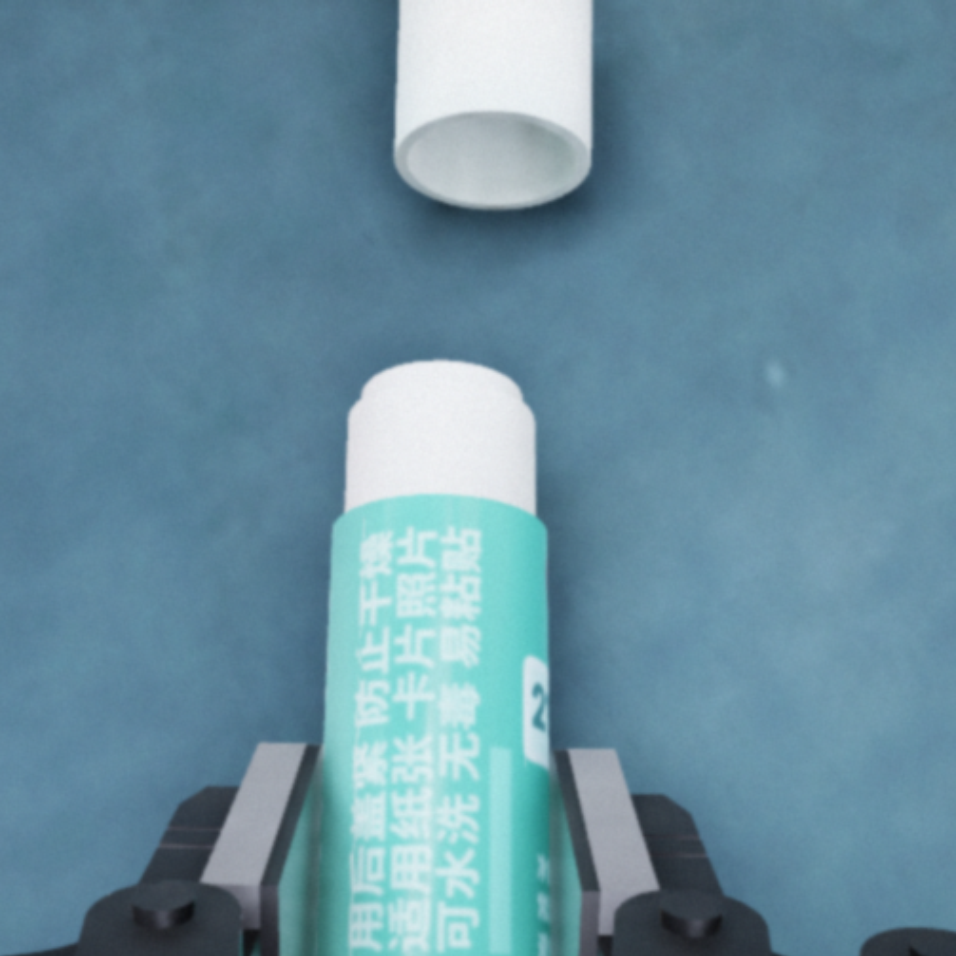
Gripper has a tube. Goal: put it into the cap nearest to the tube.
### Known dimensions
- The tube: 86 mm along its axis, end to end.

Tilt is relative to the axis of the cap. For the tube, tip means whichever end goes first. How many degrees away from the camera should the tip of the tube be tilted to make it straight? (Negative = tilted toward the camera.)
-6°
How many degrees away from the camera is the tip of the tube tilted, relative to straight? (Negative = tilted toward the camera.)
6°
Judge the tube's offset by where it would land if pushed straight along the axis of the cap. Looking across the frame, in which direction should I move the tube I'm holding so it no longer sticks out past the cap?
To the right.
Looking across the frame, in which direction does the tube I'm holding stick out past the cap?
To the left.
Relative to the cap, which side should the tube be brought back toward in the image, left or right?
Right
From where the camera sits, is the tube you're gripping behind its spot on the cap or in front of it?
In front
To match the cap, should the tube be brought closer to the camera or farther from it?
Farther
